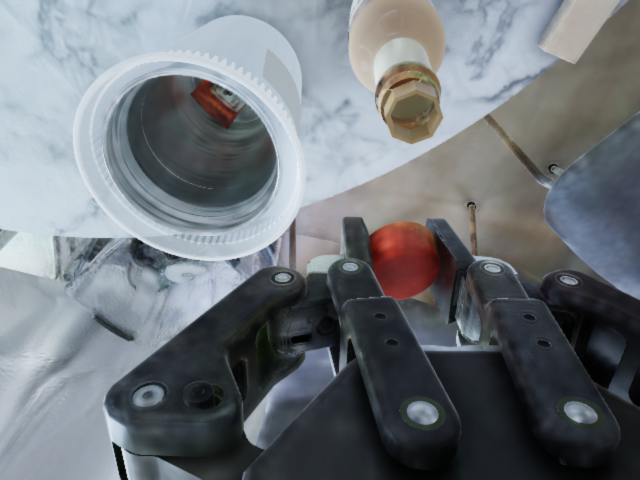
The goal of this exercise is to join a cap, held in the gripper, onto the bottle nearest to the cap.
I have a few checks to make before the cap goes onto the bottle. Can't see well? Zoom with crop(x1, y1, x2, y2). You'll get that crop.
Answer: crop(260, 70, 550, 360)
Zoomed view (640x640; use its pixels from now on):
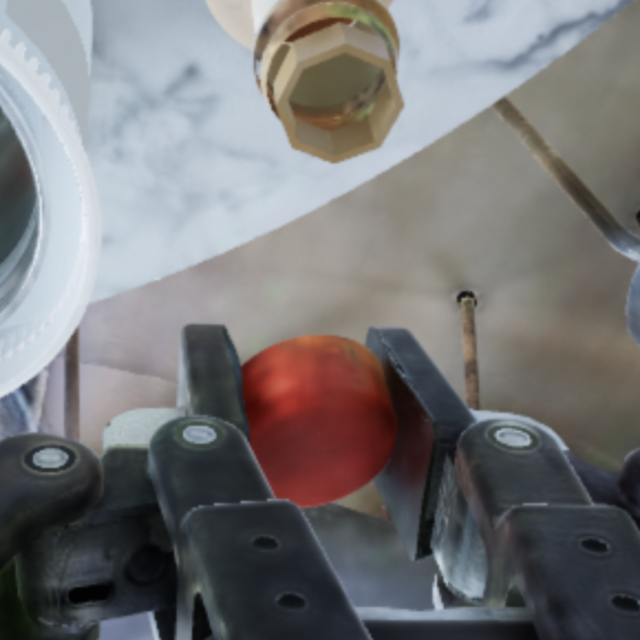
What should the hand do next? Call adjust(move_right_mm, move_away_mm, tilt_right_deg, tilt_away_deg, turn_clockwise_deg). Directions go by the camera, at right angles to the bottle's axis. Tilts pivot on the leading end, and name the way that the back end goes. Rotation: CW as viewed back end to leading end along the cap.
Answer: adjust(13.2, -29.1, -6, -2, 0)
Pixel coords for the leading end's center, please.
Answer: (302, 396)
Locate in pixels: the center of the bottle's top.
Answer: (340, 106)
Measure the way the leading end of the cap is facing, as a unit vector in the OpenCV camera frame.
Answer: [-0.05, -0.62, 0.78]
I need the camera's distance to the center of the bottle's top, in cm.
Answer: 18.2 cm
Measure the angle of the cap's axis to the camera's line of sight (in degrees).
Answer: 41.5
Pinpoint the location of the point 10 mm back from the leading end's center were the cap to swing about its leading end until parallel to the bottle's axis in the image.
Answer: (307, 438)
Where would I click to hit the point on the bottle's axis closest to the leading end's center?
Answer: (367, 222)
